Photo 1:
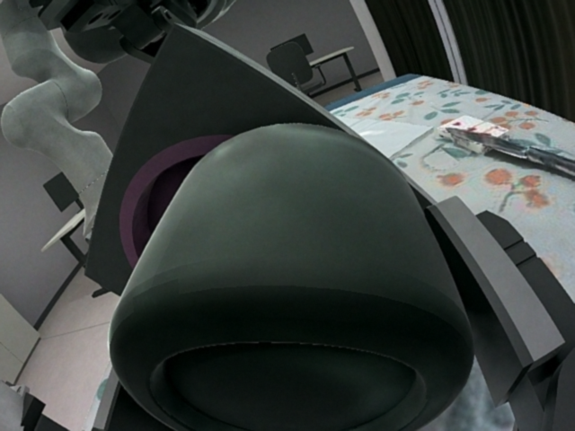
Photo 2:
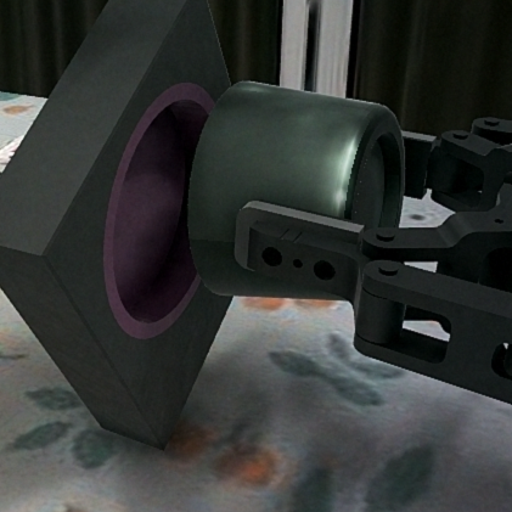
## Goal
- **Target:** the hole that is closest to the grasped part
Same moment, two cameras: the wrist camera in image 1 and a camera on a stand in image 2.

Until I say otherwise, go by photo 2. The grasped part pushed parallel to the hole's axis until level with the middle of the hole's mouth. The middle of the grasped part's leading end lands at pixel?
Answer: (203, 183)
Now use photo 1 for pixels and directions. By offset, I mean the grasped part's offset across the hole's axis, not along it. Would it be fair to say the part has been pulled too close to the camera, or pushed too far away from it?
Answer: pulled
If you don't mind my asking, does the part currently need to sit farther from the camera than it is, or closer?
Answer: farther
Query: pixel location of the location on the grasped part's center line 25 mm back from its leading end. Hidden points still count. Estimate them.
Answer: (292, 319)
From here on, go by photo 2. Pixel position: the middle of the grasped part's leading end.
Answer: (237, 189)
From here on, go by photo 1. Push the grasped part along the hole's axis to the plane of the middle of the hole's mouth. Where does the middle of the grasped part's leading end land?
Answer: (294, 230)
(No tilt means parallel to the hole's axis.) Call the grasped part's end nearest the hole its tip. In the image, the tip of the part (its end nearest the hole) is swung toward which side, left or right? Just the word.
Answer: right
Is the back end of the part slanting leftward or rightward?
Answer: It slants leftward.
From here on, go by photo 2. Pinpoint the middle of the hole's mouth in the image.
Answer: (171, 213)
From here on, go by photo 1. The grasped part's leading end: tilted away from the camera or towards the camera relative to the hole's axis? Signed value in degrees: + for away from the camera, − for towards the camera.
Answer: 3
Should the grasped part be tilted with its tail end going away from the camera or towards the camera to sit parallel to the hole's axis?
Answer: Away
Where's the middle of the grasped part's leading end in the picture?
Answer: (295, 256)
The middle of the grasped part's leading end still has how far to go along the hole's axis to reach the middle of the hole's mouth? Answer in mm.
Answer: 13.6 mm
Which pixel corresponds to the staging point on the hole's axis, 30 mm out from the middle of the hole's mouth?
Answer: (216, 323)
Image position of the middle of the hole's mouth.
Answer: (231, 258)
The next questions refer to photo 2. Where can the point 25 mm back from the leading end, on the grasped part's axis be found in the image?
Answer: (305, 196)
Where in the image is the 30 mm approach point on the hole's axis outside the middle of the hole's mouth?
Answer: (252, 229)
